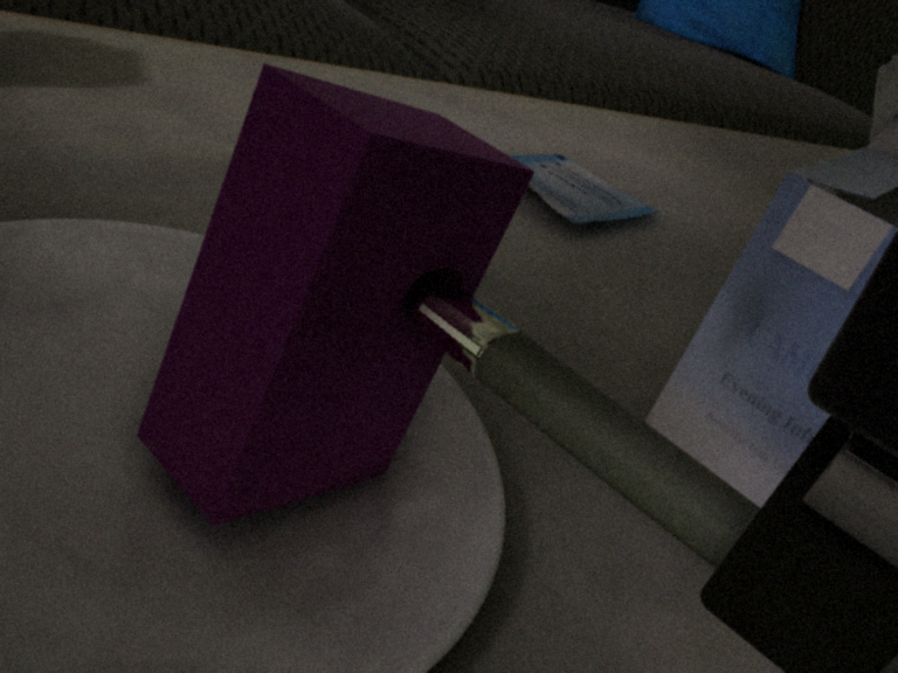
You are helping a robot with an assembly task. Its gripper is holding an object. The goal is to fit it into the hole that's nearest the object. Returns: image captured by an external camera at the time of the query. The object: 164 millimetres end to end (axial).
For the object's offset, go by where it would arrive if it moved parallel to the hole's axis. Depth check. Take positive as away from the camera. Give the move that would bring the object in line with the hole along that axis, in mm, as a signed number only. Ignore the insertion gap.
-1.5

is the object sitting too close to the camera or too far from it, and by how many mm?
too far from the camera, 1.5 mm

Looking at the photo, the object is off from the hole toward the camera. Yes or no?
No

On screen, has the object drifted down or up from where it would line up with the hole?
Down
